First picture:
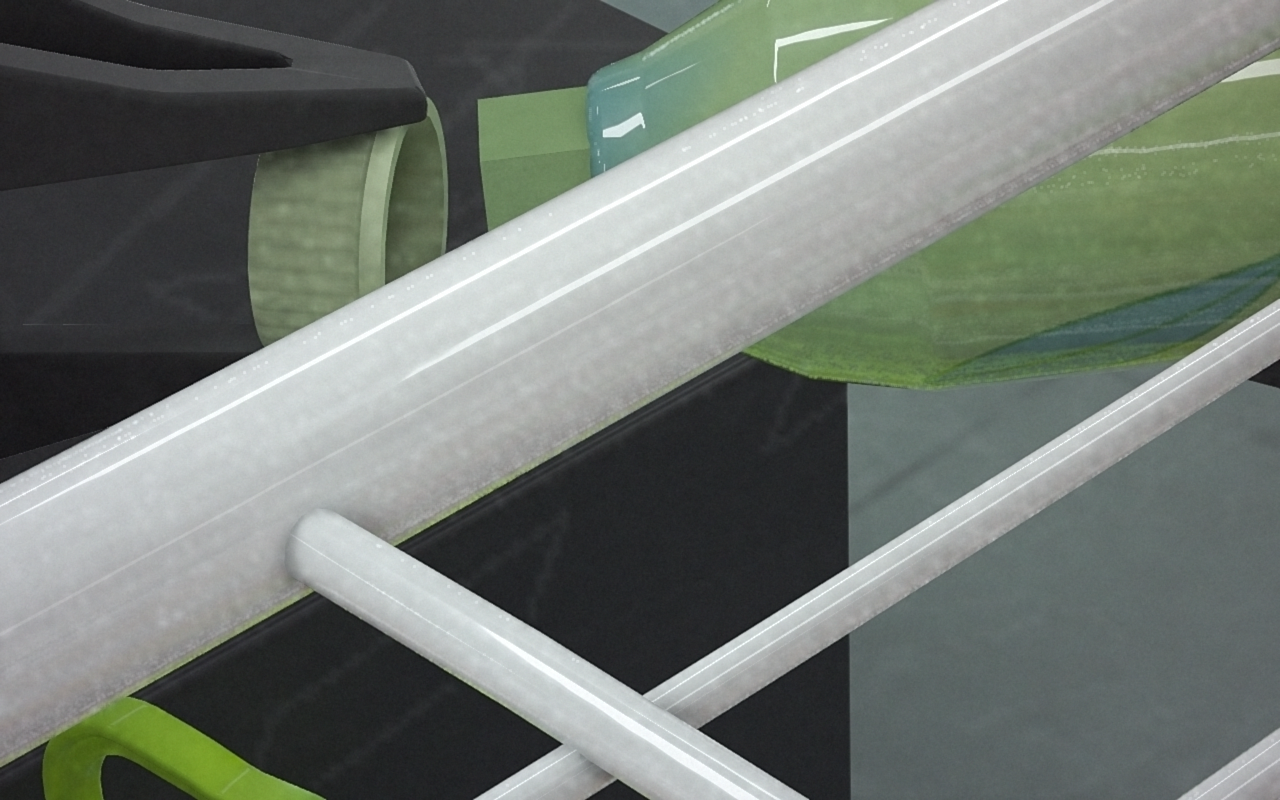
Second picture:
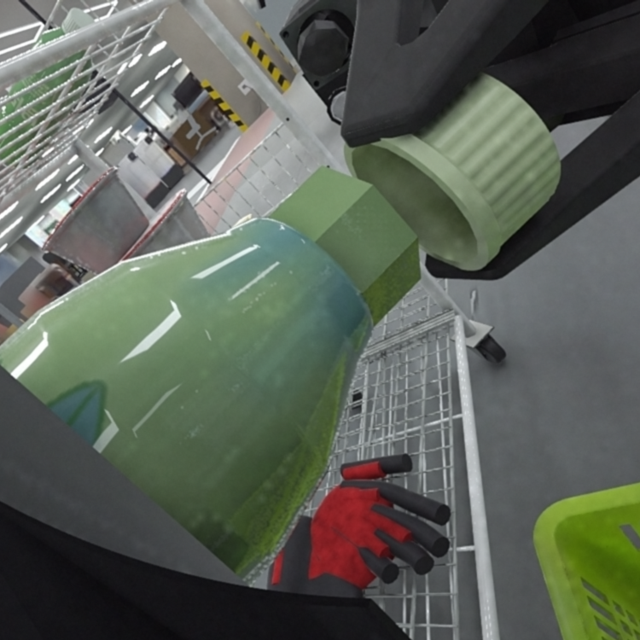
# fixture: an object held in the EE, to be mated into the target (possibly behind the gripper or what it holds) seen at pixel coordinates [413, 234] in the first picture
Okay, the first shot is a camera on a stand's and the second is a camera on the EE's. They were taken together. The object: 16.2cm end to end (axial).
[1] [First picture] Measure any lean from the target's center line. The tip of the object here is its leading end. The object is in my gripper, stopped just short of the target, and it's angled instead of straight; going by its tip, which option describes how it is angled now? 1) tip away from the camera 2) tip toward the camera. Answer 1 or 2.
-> 2

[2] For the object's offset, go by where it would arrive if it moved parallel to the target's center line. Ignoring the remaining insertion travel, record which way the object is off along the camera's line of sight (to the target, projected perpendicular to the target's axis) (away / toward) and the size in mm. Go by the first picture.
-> Toward, 1.7 mm

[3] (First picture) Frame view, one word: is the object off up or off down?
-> up

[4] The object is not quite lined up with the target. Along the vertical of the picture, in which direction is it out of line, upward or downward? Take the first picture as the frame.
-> Upward

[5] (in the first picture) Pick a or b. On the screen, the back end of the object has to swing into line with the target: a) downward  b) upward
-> a

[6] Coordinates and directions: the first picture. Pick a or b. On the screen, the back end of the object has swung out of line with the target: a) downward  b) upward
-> b

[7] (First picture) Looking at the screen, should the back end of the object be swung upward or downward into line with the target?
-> downward
